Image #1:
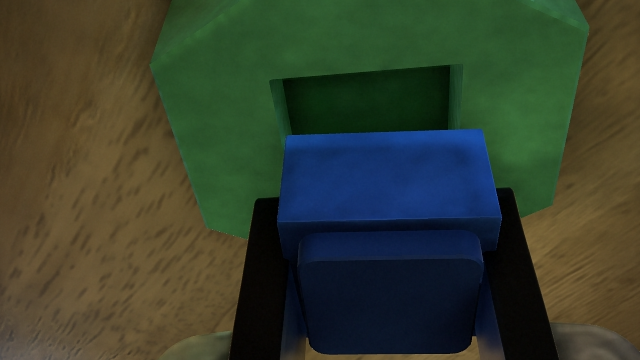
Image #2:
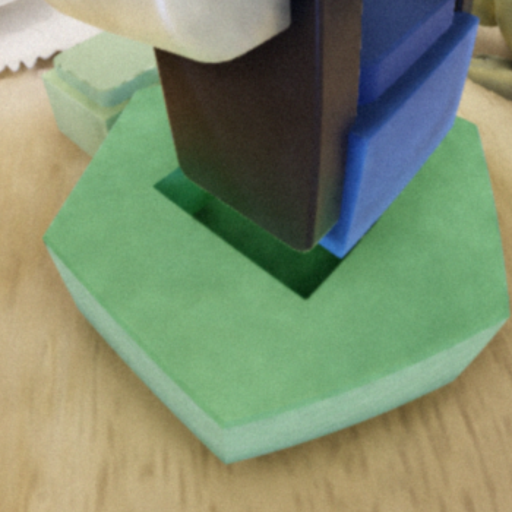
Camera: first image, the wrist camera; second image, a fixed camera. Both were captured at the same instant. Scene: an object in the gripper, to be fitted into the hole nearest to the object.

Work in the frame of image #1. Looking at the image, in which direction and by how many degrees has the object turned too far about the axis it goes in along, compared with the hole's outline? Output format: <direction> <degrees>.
clockwise 2
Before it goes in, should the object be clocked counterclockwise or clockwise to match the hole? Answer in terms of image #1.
counterclockwise
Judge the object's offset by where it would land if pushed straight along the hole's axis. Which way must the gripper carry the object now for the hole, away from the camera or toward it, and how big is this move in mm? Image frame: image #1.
Toward the camera, 3.8 mm.
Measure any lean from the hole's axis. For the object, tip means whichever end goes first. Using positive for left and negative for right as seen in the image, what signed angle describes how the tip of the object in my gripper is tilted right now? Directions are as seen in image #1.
-2°
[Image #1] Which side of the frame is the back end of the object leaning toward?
Left
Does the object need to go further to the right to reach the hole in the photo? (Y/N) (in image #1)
N
